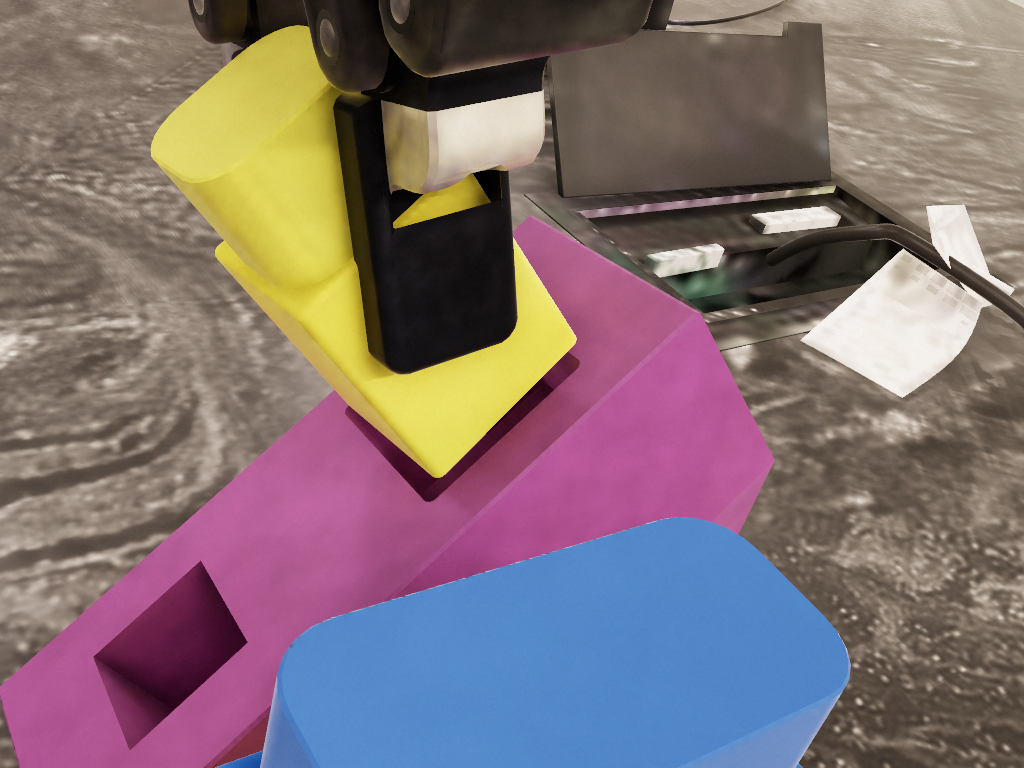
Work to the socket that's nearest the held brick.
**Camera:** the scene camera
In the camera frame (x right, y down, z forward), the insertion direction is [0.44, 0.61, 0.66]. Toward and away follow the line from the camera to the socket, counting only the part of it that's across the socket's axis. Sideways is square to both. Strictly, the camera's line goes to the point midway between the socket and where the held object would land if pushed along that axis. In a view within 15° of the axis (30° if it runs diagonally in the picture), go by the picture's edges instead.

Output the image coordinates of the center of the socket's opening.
(456, 388)
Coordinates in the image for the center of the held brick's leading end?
(457, 372)
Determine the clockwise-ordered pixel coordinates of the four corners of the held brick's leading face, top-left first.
(345, 402), (473, 278), (580, 339), (438, 482)
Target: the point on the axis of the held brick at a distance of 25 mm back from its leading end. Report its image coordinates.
(378, 269)
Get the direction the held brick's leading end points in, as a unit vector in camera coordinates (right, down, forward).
[0.45, 0.62, 0.65]
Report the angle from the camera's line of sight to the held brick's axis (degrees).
51.6
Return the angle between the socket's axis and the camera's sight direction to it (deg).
50.6
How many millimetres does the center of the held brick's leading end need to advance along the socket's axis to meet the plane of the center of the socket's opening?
8.9 mm
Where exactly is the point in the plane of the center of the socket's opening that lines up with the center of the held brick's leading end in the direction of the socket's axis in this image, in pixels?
(482, 404)
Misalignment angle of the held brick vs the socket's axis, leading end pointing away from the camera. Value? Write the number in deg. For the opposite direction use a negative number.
-0.4
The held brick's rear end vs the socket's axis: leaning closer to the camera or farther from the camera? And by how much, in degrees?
0.4 degrees farther
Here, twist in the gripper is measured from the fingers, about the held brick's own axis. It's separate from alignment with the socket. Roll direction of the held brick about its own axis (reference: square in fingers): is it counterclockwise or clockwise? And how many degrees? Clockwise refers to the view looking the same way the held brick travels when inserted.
0.4 degrees counterclockwise
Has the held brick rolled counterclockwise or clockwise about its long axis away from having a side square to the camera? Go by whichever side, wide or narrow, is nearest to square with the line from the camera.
Counterclockwise
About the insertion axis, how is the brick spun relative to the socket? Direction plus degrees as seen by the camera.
CCW 3.8°
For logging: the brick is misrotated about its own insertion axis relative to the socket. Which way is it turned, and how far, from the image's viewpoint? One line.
counterclockwise 3.8 degrees
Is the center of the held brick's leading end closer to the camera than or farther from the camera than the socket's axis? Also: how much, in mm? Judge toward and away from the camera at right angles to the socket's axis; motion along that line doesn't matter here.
7.7 mm closer
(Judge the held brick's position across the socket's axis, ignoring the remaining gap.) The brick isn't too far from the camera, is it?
No, it isn't.
